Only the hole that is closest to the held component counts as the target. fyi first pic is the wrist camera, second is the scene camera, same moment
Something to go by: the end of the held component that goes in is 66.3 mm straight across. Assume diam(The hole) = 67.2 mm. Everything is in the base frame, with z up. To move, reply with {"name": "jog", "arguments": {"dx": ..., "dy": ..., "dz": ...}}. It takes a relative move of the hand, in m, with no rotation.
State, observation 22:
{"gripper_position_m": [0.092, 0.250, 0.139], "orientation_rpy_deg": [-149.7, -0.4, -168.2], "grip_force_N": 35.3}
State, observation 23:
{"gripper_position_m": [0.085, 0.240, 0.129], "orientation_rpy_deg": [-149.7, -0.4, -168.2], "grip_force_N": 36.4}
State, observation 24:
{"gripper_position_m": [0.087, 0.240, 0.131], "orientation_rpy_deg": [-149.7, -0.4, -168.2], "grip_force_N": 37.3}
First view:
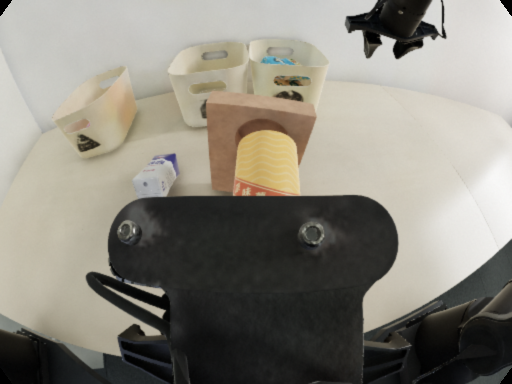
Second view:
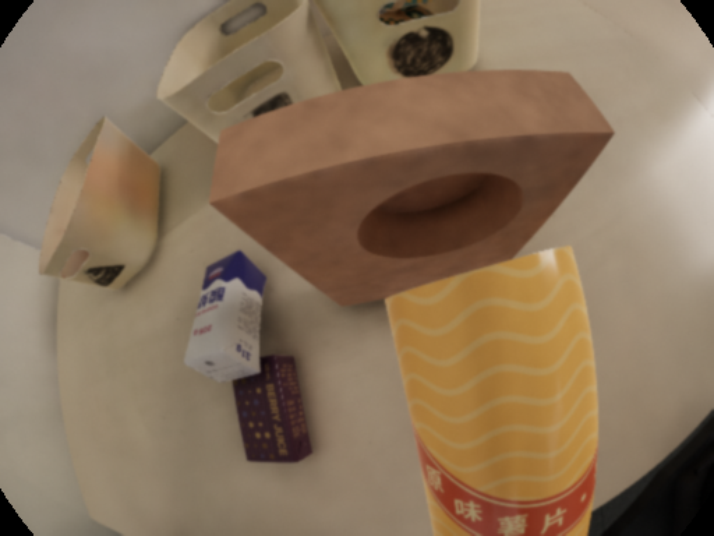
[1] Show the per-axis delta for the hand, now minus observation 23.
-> [0.002, 0.000, 0.002]
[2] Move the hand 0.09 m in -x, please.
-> {"name": "jog", "arguments": {"dx": -0.090, "dy": 0.000, "dz": 0.000}}
